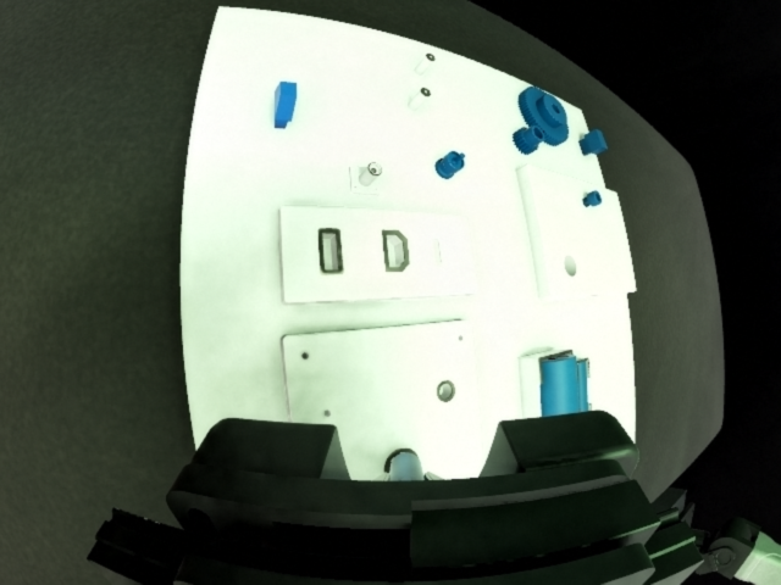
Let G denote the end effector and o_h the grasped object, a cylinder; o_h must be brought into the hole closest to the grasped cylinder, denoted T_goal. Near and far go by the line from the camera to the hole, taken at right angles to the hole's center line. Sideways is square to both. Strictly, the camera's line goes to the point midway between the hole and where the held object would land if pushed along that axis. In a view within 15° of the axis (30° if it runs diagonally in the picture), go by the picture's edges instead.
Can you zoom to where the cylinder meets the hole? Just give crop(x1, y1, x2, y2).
crop(350, 390, 480, 520)
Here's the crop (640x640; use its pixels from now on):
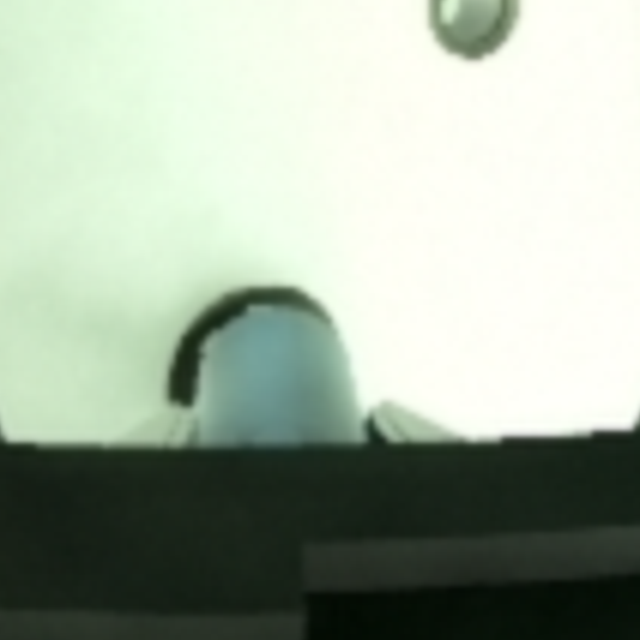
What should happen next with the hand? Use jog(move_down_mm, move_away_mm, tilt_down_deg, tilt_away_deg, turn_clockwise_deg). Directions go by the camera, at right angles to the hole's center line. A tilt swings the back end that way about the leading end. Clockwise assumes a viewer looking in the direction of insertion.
jog(1.1, 3.3, -14, 24, 0)
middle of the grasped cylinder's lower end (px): (276, 376)
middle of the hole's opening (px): (259, 379)
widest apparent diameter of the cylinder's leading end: 154 px
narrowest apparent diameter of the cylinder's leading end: 140 px
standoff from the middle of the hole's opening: 8 mm
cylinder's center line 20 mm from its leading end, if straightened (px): (375, 431)
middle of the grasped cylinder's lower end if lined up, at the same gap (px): (293, 398)
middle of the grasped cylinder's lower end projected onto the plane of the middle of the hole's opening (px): (243, 358)
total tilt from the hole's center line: 27°
